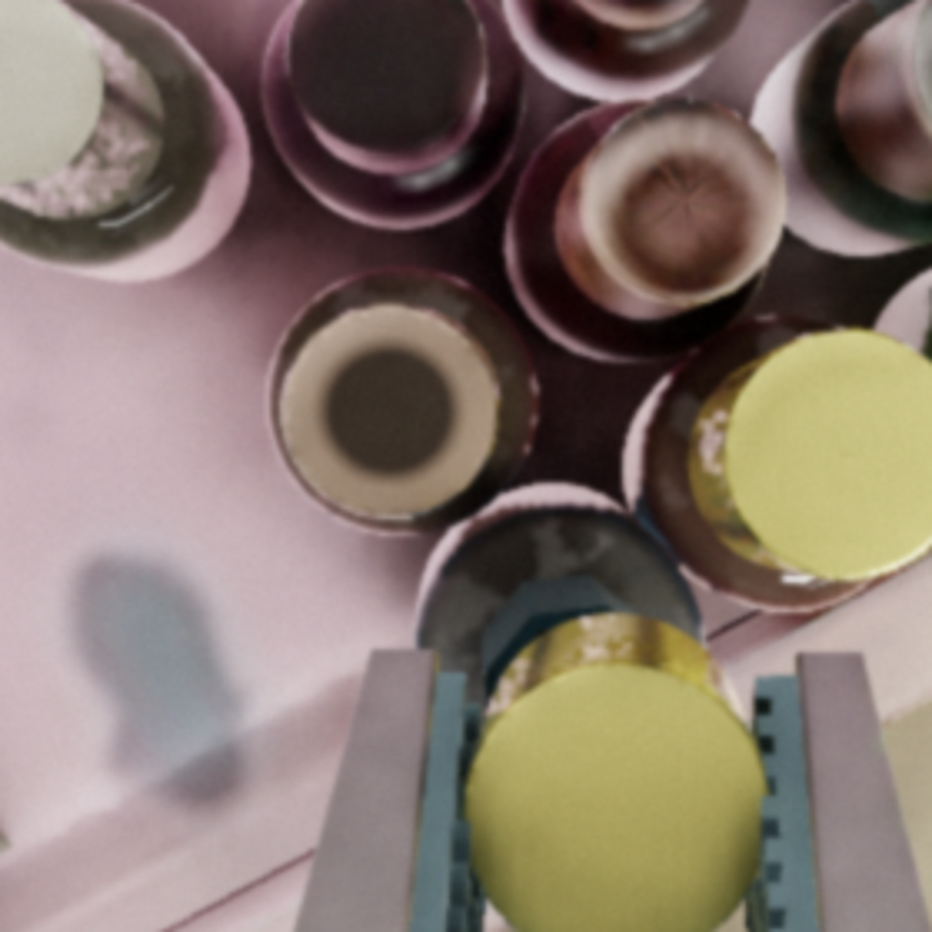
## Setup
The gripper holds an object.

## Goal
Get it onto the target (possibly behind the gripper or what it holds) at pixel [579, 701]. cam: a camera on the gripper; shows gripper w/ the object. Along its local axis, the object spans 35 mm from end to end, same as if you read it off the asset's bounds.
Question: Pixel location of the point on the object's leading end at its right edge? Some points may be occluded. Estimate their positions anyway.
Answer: [745, 742]

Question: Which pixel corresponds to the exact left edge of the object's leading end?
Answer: [482, 744]

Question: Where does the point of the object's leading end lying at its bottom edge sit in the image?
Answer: [614, 873]

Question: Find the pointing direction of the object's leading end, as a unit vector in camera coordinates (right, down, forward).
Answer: [-0.06, -0.03, 1.00]

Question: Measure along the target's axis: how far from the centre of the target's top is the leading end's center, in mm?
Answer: Unclear when looking along the axis: about 0 to 16 mm. A side view would help.

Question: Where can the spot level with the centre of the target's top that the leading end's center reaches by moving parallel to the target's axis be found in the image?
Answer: [608, 728]

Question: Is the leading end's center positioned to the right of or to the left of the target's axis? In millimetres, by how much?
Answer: 2.4 mm right

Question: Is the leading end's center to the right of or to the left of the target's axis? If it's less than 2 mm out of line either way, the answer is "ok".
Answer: right

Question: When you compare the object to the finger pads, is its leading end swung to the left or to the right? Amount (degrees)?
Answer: 1 degree left

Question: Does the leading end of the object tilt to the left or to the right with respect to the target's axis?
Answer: right

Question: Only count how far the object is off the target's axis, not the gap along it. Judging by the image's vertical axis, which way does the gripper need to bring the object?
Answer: Up
